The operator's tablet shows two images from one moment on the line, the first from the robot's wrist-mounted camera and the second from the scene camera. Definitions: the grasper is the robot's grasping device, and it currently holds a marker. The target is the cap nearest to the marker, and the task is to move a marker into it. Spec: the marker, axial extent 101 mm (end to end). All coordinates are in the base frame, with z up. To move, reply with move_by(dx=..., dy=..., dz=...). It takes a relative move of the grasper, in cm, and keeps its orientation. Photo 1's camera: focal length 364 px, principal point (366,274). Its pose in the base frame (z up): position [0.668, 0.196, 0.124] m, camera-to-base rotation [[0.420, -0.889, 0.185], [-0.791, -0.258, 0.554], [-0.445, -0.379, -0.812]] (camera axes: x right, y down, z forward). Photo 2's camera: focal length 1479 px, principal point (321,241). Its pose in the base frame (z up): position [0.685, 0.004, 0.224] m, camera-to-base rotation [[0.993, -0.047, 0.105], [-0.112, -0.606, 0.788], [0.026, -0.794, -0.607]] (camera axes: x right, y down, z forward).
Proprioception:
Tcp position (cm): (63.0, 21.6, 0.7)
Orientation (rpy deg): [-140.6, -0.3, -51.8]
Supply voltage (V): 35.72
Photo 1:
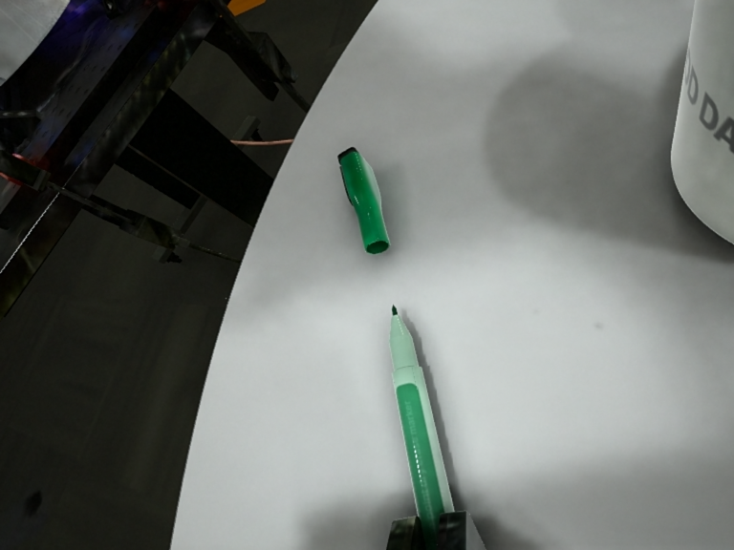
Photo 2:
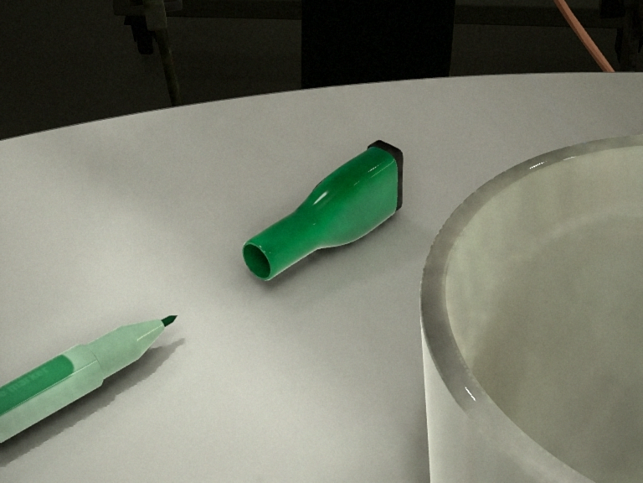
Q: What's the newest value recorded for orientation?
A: [-140.6, -0.3, -51.8]

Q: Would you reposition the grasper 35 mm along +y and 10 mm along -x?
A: move_by(dx=-1.0, dy=3.5, dz=0.0)
